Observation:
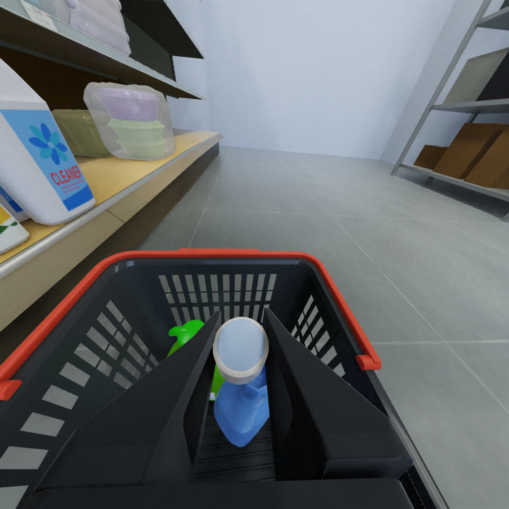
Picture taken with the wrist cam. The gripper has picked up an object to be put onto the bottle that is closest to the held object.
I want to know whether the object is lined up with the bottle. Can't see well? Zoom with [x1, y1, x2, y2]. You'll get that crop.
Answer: [180, 310, 300, 430]
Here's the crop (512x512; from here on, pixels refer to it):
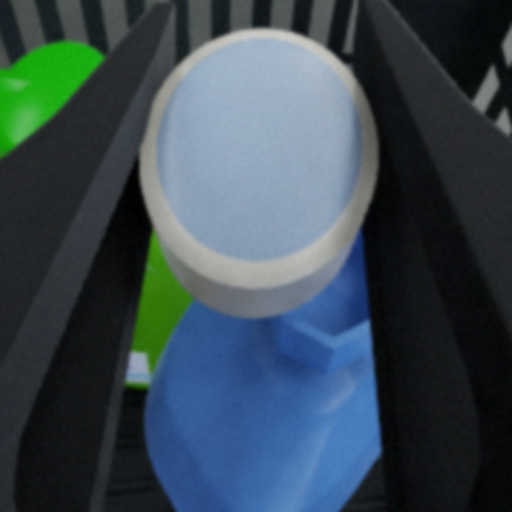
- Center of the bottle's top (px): (332, 262)
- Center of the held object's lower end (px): (259, 191)
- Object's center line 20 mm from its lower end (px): (260, 142)
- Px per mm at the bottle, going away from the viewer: 6.5
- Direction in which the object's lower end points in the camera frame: [-0.07, 0.72, 0.69]
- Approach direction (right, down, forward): [-0.07, 0.78, 0.62]
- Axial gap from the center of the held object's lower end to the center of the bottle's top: 35 mm
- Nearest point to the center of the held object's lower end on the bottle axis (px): (353, 179)
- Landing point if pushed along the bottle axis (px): (254, 272)
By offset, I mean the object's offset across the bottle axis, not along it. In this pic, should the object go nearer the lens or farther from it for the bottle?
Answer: Farther
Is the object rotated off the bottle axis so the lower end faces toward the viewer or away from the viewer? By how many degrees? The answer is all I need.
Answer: Away, 5.4°
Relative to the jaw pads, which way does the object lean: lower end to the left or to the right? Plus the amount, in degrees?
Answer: Right, 0.6°
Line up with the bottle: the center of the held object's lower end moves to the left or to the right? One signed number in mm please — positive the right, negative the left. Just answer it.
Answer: +13
